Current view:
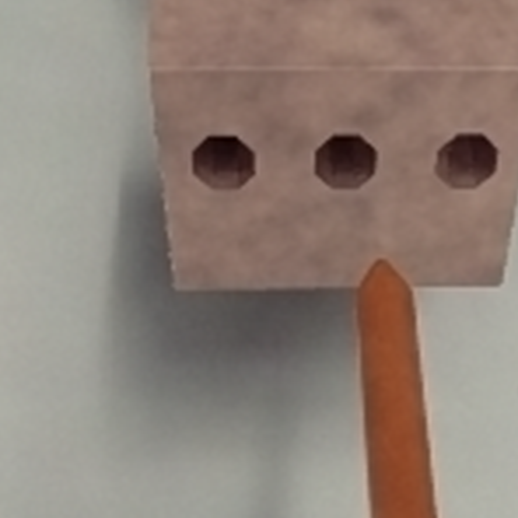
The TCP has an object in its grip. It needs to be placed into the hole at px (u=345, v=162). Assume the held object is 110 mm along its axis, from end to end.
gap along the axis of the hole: 0.024 m
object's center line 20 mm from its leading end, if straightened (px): (390, 404)
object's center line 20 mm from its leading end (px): (391, 380)

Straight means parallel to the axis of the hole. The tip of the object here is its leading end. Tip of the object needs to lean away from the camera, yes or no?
No

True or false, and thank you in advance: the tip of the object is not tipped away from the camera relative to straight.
False
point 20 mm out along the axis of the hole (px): (352, 281)
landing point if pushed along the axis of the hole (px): (371, 123)
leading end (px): (381, 269)
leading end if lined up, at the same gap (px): (353, 305)

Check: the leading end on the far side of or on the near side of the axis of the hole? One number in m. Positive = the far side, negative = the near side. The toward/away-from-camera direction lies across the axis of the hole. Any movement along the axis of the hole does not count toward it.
-0.005

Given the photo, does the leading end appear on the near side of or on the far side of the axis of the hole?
near side
